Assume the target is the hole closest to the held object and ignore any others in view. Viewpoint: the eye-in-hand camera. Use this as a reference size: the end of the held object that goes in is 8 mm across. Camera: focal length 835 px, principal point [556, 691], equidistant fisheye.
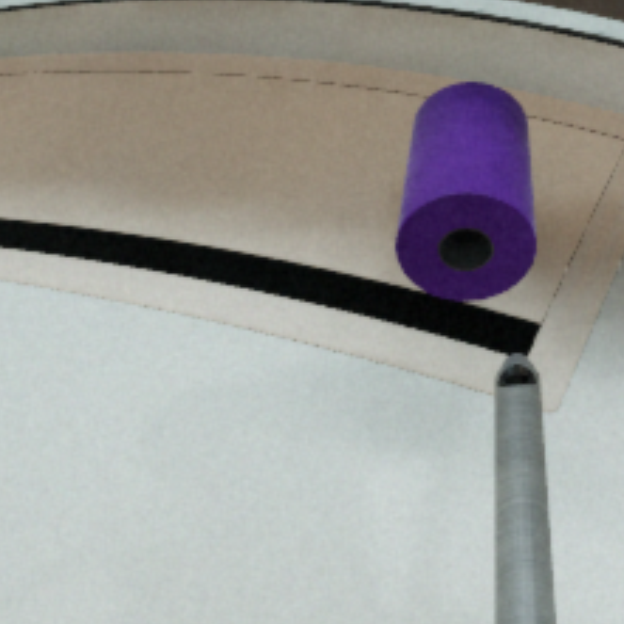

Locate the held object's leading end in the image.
[517, 362]
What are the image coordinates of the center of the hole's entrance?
[466, 249]
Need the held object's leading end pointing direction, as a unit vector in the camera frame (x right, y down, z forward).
[-0.05, -0.82, 0.57]
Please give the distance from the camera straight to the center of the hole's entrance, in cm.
18.1 cm
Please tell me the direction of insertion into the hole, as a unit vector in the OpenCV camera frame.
[-0.05, -0.91, 0.40]
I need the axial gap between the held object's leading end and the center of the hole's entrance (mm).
34.5 mm
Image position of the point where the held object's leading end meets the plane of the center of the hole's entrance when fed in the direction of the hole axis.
[513, 253]
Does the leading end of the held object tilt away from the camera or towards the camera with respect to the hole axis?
away
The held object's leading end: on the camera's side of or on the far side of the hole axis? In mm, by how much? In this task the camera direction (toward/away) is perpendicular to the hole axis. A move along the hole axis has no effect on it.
far side, 1.2 mm
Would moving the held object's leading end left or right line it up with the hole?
left
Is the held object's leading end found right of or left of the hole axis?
right
